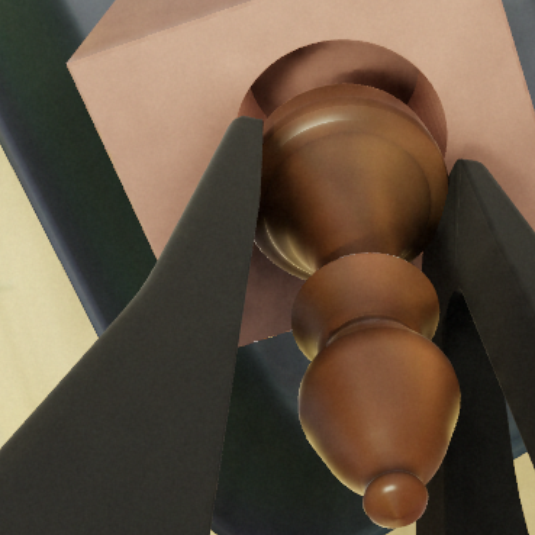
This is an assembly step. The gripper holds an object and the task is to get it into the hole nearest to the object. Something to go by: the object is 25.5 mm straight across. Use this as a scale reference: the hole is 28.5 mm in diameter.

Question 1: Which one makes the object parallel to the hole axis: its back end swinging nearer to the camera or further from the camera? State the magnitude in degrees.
2 degrees nearer
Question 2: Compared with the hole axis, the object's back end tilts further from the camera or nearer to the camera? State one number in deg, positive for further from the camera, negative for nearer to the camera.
+2
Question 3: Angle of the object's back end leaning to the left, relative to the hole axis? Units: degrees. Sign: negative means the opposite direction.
-2
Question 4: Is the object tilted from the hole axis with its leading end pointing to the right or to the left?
Left
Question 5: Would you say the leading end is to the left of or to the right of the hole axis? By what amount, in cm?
0.0 cm
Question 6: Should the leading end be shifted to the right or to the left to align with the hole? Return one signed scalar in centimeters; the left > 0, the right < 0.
0.0
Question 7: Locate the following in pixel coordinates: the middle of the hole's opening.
[341, 140]
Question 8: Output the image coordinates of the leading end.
[341, 166]
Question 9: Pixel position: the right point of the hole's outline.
[447, 129]
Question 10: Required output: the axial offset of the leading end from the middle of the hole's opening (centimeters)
0.3
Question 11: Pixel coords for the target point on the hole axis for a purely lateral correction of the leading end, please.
[342, 152]
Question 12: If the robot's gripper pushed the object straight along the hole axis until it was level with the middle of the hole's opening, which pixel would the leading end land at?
[339, 154]
